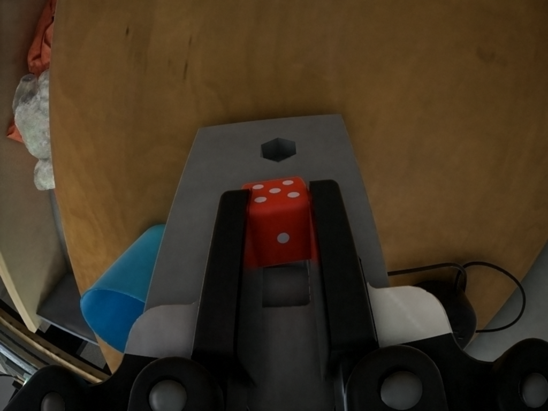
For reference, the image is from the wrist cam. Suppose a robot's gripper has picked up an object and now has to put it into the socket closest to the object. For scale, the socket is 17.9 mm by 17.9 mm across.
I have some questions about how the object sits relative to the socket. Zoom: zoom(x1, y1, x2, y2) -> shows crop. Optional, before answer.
zoom(230, 170, 400, 340)
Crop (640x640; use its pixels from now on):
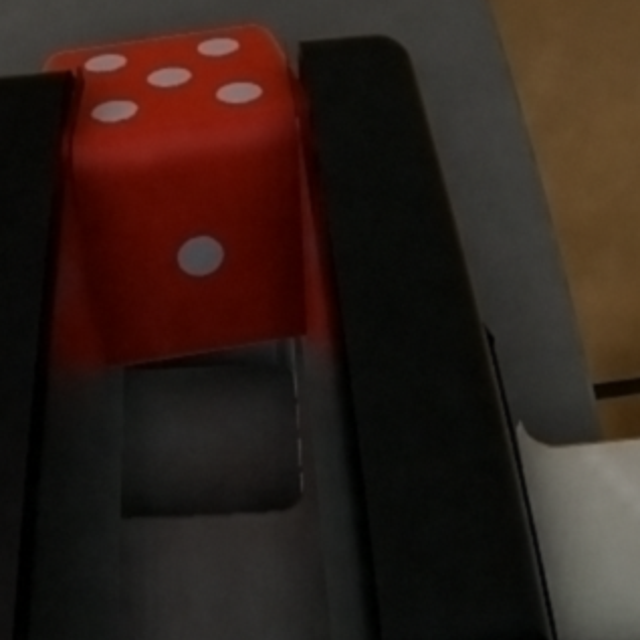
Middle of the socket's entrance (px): (182, 410)
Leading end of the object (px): (193, 290)
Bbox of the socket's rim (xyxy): [63, 306, 304, 519]
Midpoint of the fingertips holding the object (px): (196, 174)
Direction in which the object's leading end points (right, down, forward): [0.10, 0.89, 0.45]
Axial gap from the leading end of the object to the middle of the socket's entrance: 16.5 mm
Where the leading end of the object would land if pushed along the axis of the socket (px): (213, 405)
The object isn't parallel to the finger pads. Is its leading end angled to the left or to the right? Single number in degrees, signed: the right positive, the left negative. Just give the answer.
0
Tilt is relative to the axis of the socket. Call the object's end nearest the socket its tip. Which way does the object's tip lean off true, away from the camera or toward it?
Toward
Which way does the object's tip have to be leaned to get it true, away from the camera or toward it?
Away
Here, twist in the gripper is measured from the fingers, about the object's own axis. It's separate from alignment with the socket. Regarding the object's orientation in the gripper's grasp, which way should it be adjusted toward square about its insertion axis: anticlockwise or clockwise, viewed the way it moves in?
Clockwise
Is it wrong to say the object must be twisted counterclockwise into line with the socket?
Yes
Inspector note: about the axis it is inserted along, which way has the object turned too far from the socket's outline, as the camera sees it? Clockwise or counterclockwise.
counterclockwise
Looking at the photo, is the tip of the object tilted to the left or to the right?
To the left.
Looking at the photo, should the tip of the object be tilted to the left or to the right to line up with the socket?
To the right.
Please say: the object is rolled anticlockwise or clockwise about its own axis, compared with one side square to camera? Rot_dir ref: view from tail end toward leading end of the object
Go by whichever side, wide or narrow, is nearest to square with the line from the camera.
Anticlockwise
